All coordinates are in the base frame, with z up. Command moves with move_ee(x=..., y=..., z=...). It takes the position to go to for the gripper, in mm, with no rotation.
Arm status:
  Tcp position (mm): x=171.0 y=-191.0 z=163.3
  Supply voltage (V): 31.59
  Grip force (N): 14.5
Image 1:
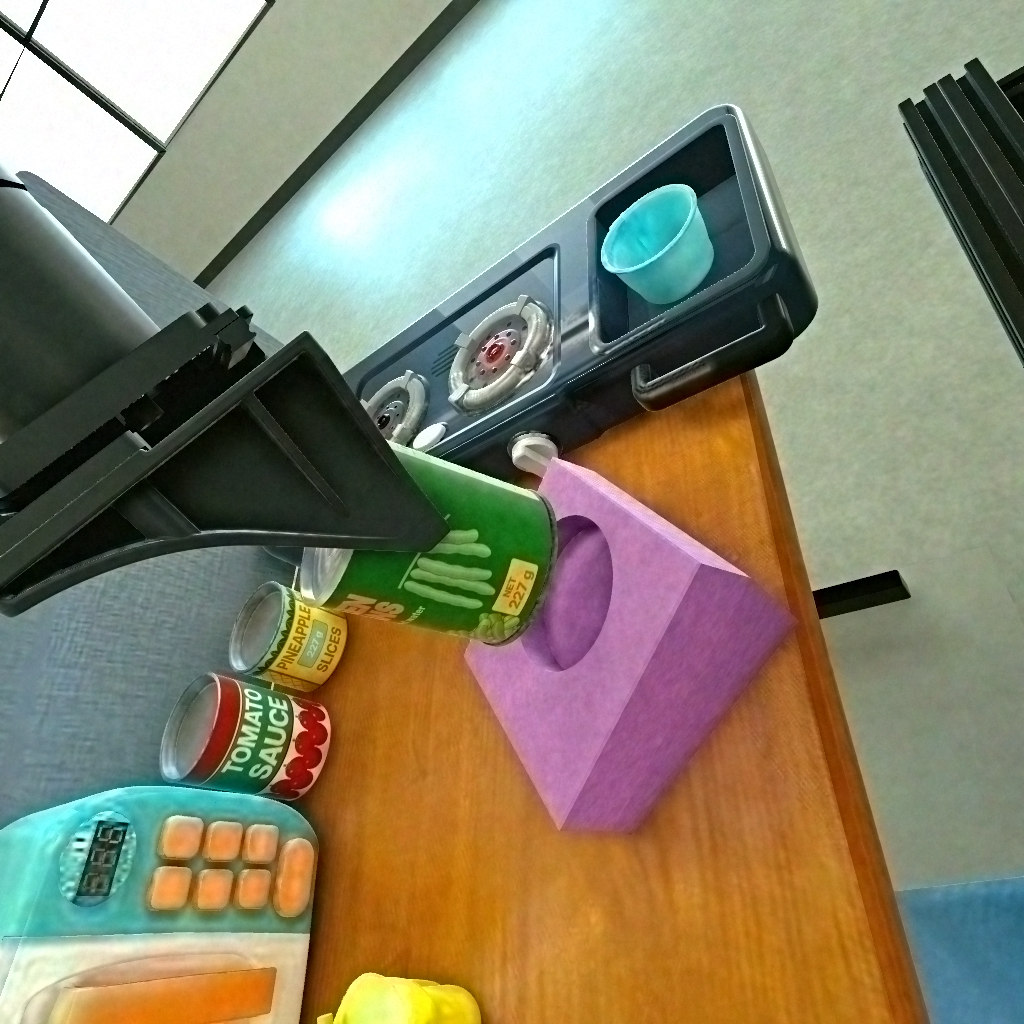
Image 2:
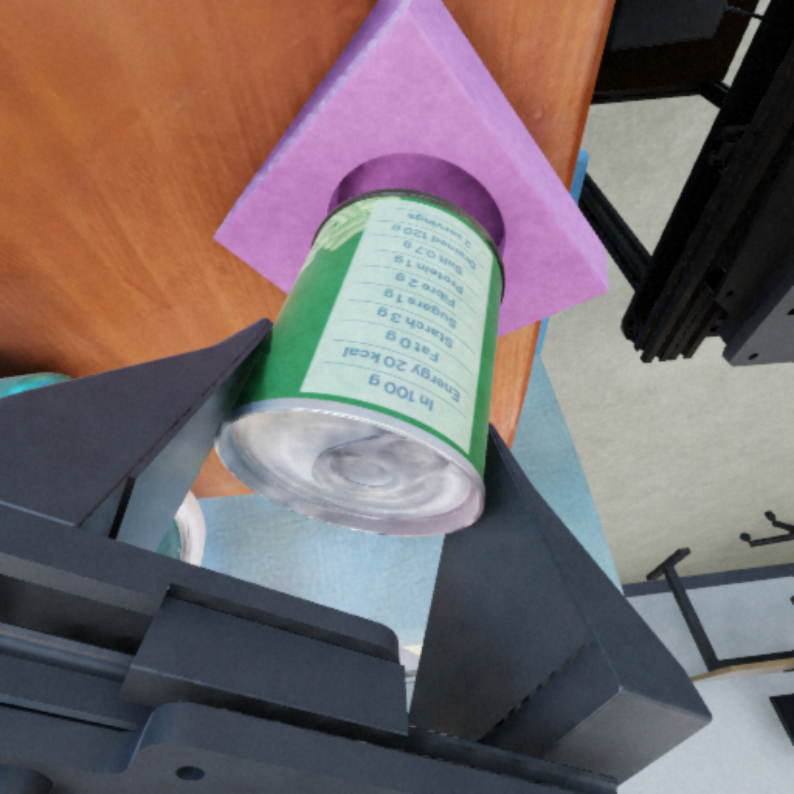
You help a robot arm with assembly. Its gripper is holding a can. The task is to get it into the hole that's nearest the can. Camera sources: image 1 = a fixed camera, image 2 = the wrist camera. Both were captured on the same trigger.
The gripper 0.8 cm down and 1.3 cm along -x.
move_ee(x=158.0, y=-191.0, z=155.3)
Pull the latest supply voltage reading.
31.59 V
